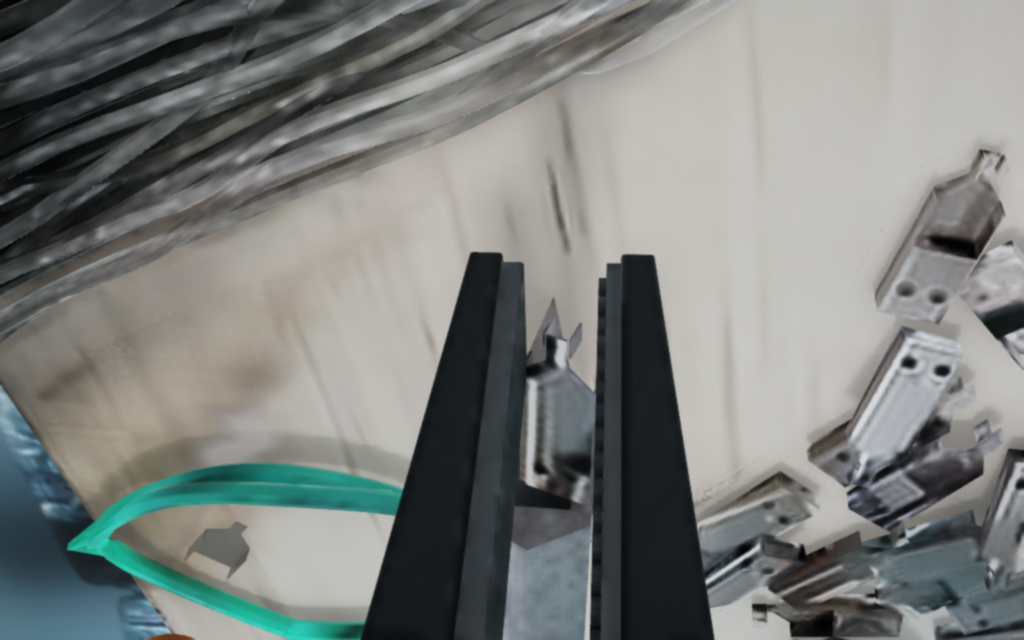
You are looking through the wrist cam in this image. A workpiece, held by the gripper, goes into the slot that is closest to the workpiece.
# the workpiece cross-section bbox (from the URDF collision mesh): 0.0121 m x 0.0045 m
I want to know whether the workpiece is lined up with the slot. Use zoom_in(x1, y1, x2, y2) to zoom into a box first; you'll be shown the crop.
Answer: zoom_in(380, 290, 650, 560)
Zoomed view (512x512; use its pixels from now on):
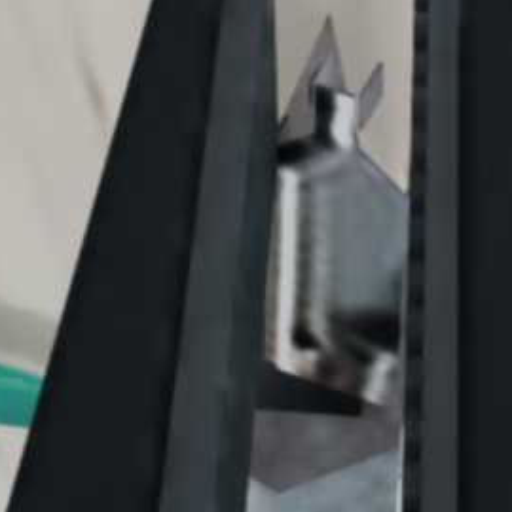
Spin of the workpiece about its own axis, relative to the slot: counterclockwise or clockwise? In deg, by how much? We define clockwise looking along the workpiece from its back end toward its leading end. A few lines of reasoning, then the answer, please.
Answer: Across its leading end, its midline runs from x=276, y=346 to x=406, y=391
Matched to the slot, that would run from x=270, y=364 to x=411, y=373
So it's rolled about 19° clockwise
=> 19° clockwise
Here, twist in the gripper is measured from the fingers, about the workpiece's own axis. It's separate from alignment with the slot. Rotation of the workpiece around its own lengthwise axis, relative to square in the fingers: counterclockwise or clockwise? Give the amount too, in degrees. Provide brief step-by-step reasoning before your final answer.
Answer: Across its leading end, its midline runs from x=276, y=346 to x=406, y=391
Square in the fingers, that would run from x=269, y=365 to x=411, y=372
So it's rolled about 21° clockwise
=> 21° clockwise
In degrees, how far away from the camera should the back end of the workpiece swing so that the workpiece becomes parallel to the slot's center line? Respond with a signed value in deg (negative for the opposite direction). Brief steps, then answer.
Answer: If it were straight, the workpiece would be seen about 39° from end-on
It's seen about 39° from end-on
Its back end leans 39 - 39 = 0°
=> 0
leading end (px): x=340, y=368
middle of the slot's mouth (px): x=289, y=387
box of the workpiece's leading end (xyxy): [265, 327, 416, 411]
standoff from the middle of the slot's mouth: 2.8 mm
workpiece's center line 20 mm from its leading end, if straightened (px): x=344, y=210
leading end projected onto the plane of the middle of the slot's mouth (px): x=339, y=389
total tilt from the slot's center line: 0°
